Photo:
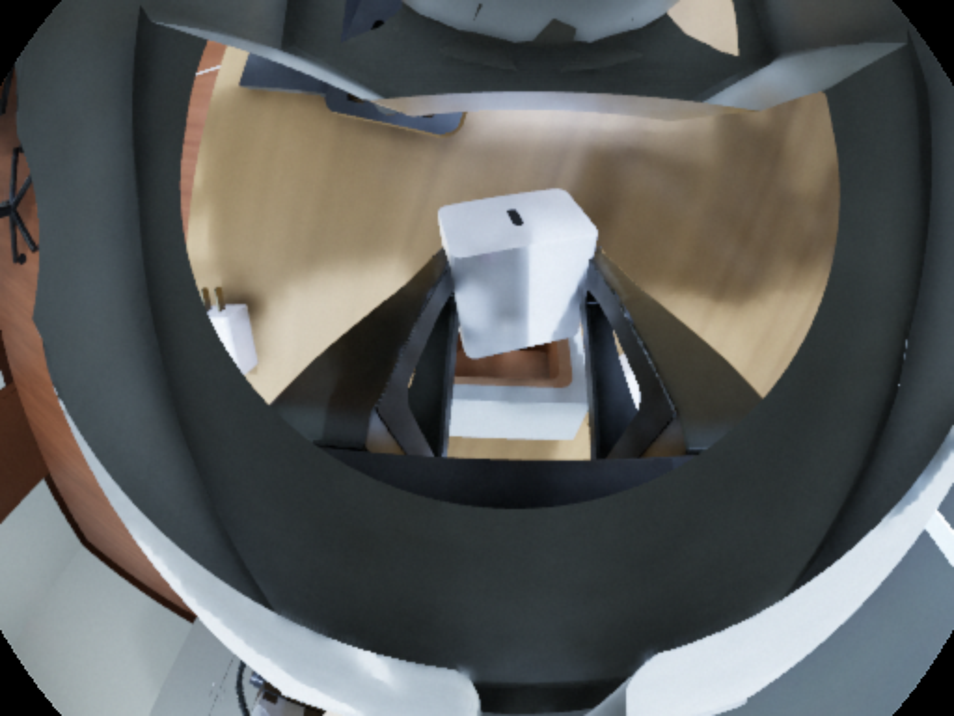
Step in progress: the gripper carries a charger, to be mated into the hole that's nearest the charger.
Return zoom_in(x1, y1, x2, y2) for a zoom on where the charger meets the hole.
zoom_in(380, 140, 660, 420)
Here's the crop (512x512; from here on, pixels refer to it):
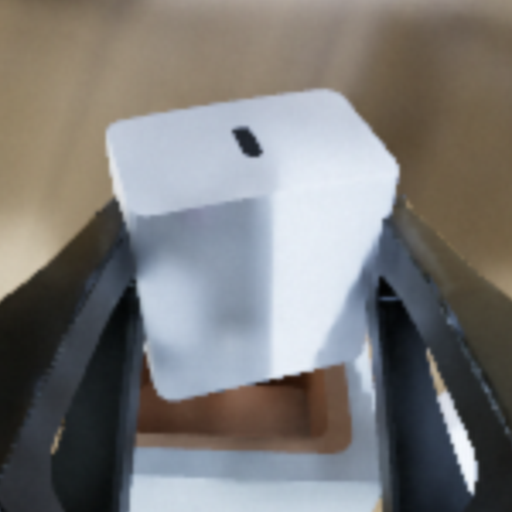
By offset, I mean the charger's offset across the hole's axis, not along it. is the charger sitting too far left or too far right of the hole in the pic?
too far right
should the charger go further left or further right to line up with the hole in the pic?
further left
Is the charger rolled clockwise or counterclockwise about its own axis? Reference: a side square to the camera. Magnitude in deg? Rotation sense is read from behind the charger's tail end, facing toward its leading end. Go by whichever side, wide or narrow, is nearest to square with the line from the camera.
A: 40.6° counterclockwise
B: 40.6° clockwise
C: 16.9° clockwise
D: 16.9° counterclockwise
D
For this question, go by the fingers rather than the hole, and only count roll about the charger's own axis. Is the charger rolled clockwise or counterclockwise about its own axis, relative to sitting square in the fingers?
Counterclockwise
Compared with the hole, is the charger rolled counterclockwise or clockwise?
Counterclockwise
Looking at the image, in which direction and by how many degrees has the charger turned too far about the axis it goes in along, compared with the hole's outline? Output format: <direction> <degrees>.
counterclockwise 16.0
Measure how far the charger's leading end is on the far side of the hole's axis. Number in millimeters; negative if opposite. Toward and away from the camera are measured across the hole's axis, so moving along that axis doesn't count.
-2.2
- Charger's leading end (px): (246, 379)
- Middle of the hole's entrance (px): (226, 379)
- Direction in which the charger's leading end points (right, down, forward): [0.07, 0.58, 0.81]
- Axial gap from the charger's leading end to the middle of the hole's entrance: 3.3 mm
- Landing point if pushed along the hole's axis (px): (245, 388)
